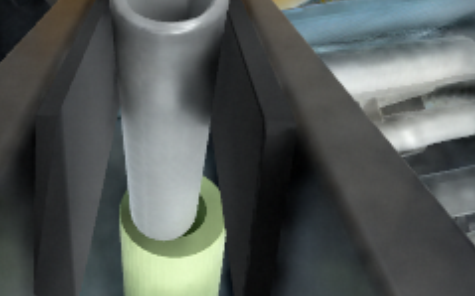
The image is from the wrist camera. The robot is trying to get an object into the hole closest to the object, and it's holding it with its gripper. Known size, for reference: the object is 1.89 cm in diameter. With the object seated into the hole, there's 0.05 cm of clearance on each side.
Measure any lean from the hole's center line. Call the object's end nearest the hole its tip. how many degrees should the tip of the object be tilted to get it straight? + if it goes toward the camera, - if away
+14.9°
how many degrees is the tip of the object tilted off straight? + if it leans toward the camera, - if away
-14.9°
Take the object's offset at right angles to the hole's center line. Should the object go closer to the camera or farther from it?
Farther
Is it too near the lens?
Yes
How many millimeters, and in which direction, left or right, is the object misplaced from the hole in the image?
2.9 mm, left
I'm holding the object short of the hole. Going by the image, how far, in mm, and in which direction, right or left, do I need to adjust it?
2.9 mm, right
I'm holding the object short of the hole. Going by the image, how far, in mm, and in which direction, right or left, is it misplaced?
2.9 mm, left
